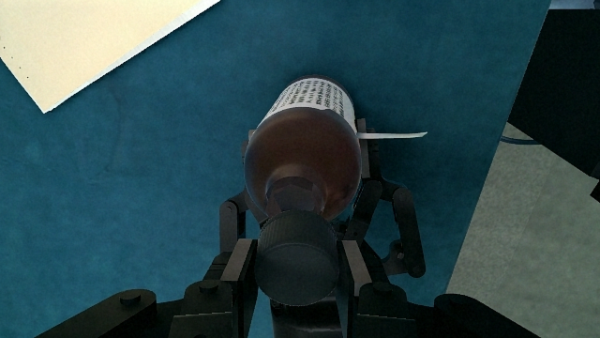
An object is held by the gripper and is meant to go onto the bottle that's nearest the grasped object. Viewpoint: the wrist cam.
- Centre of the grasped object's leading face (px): (297, 242)
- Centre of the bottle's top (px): (293, 209)
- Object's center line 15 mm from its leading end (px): (296, 268)
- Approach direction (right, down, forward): [0.08, -0.35, 0.93]
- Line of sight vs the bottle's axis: 26.9 deg
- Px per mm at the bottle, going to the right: 2.3
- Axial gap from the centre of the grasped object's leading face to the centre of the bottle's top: 25.6 mm
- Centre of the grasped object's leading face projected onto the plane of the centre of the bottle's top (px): (302, 211)

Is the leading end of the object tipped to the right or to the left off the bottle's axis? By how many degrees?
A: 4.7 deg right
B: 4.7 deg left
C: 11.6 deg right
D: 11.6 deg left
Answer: B

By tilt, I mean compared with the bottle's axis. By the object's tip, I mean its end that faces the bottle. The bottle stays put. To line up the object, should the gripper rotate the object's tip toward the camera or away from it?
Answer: Rotate the tip 5.8° away from the camera.
